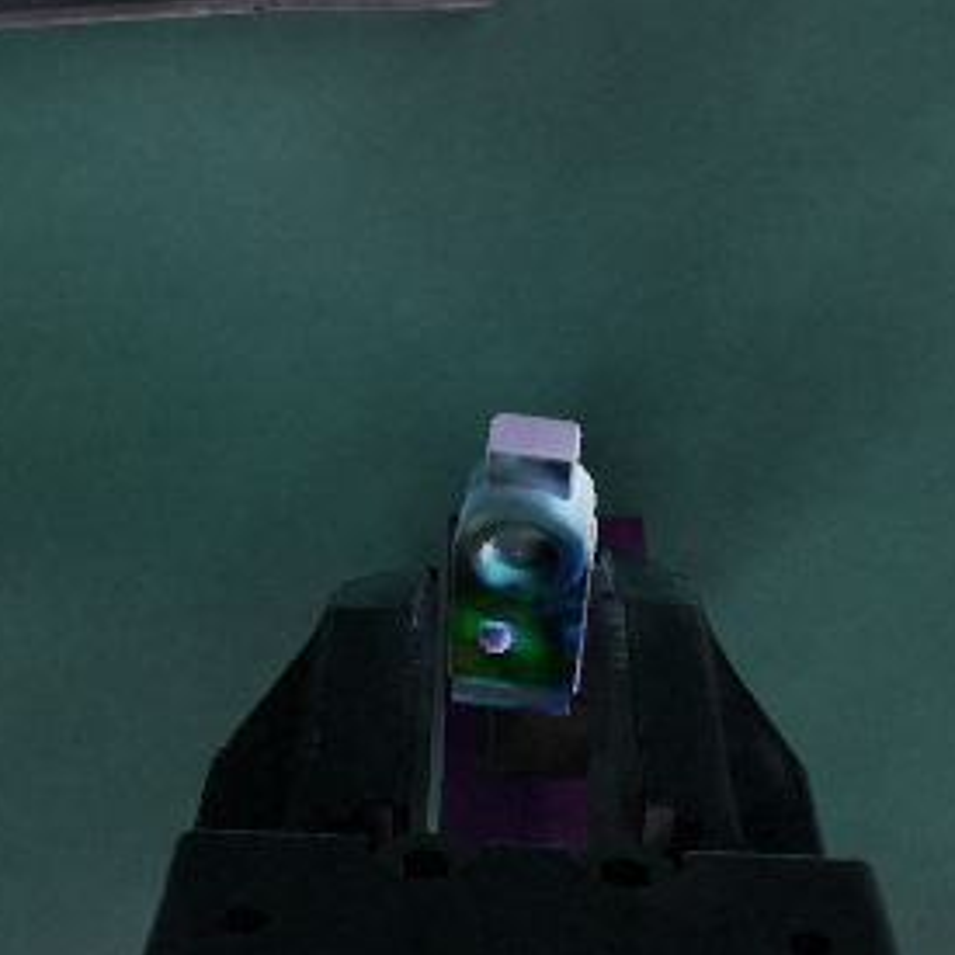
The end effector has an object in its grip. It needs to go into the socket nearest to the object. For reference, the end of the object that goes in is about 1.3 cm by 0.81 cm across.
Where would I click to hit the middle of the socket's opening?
[555, 736]
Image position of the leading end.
[514, 677]
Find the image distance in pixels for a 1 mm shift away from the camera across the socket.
7.8
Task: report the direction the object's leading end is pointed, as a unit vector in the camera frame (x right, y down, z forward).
[-0.04, 0.76, 0.65]
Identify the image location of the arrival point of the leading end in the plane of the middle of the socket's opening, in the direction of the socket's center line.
[511, 735]
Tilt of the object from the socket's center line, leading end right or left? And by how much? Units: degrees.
1.1° left
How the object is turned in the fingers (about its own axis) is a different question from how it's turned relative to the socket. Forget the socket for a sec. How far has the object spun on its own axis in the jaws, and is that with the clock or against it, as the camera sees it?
6.4 degrees with the clock
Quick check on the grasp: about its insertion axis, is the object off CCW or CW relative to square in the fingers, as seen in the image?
CW
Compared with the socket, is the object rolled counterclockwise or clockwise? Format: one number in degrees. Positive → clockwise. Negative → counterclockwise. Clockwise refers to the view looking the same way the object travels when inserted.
7.7
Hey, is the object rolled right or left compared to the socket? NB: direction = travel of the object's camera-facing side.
Left
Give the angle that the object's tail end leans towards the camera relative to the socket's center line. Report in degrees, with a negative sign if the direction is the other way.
0.7
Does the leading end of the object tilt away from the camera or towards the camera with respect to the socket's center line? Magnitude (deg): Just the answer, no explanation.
0.7° away
